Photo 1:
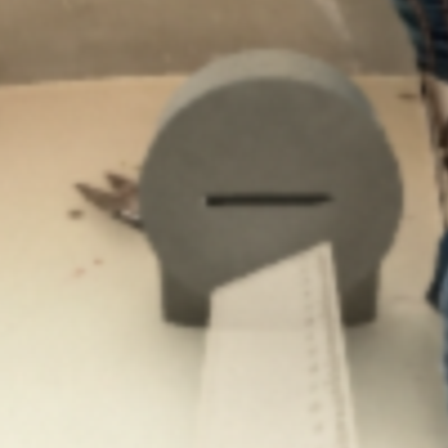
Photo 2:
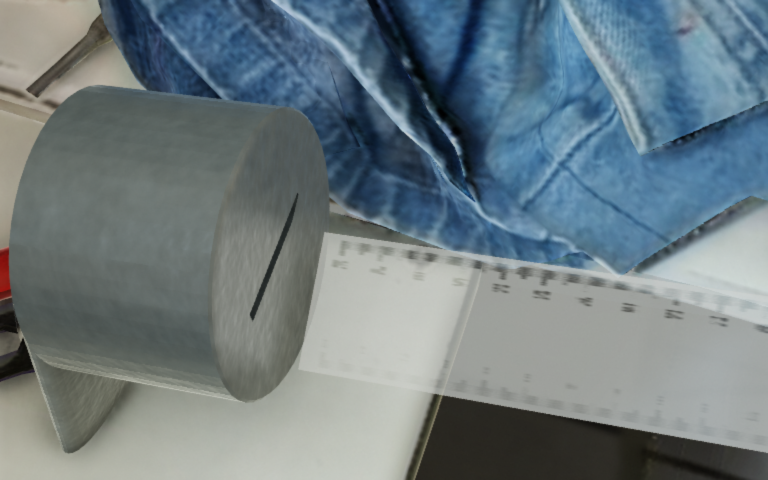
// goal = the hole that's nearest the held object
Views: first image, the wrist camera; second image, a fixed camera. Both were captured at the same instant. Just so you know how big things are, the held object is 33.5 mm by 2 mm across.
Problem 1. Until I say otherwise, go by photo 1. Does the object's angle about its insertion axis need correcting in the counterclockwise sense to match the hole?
No.
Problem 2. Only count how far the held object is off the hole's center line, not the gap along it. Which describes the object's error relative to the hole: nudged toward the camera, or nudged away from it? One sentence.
It's nudged away from the camera.
